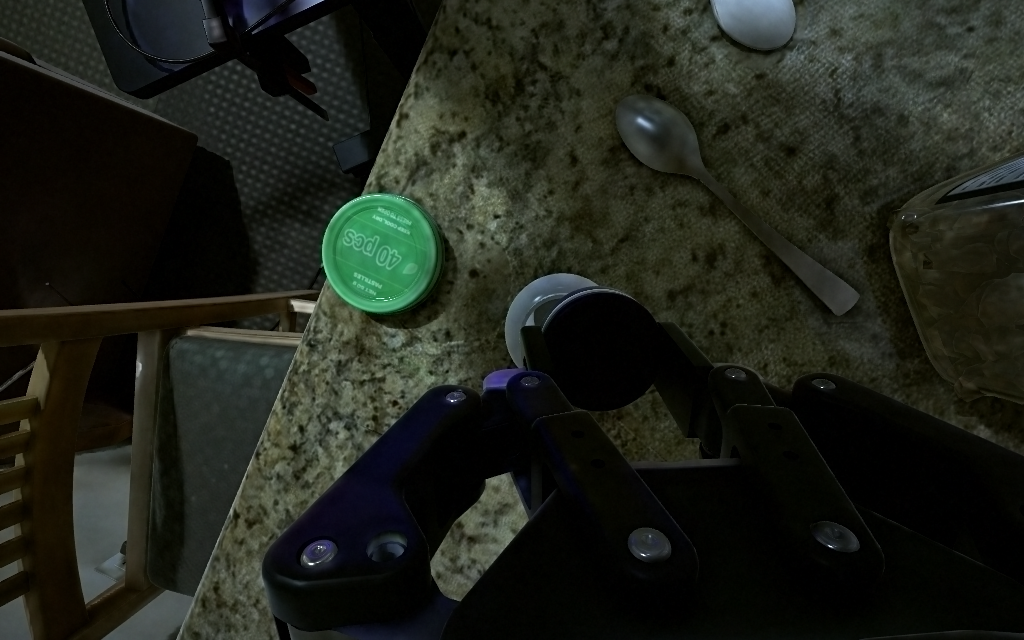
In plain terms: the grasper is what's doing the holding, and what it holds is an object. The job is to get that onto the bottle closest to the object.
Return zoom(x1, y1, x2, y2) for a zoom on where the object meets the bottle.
zoom(450, 240, 690, 480)
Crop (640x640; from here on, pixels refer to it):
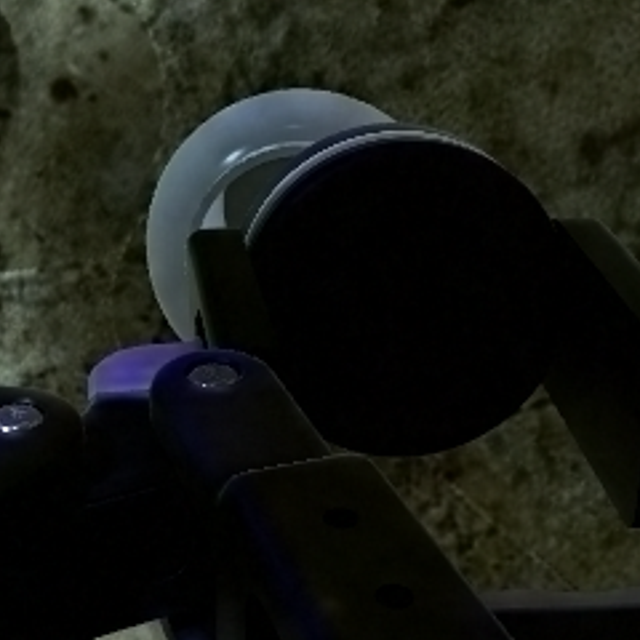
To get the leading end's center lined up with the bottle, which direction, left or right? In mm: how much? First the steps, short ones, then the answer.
Leading end at [385, 274], bottle at [301, 261]
Gap along the axis ≈ 21.1 mm
Pushed straight on, it lands at [374, 254]
Its miss has a component of 72.9 px right
Scale that way ≈ 6.89 px/mm
Offset = 72.9 / 6.89 = 10.6 mm
Final answer: left, 10.6 mm
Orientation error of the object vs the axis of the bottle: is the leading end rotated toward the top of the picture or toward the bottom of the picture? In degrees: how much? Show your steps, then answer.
Leading end at [385, 274]
10 mm back along its center line: [401, 297]
If it were straight, that would be at [391, 285]
The difference has a component of 12.0 px toward the bottom of the picture
At about 8.11 px/mm, that's 12.0 / 8.11 = 1.5 mm
Its back end leans asin(1.5 / 10) = 9° that way, so its leading end points toward the top of the picture
Final answer: up, 9°
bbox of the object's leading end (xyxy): [231, 121, 537, 418]
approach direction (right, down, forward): [0.09, -0.09, 0.99]
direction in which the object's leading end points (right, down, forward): [-0.03, -0.23, 0.97]
